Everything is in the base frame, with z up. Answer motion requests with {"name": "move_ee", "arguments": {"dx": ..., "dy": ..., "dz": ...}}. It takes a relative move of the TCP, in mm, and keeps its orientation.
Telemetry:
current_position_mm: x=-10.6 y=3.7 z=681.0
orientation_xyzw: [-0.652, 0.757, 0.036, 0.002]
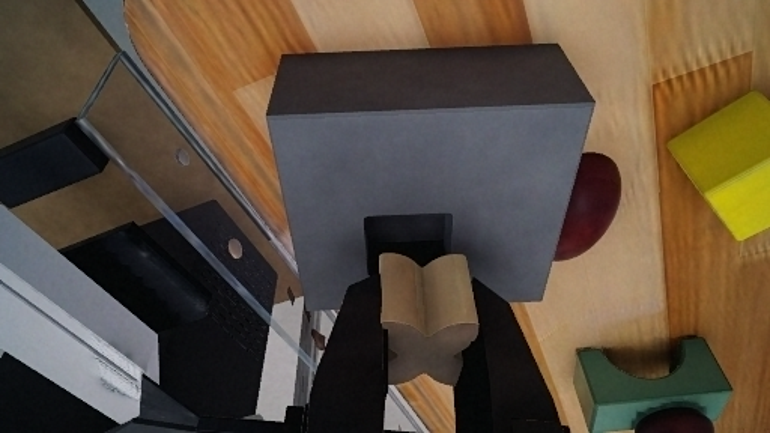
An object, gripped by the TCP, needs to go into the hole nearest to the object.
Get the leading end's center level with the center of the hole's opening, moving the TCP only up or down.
{"name": "move_ee", "arguments": {"dx": 0.0, "dy": 0.0, "dz": -13.6}}
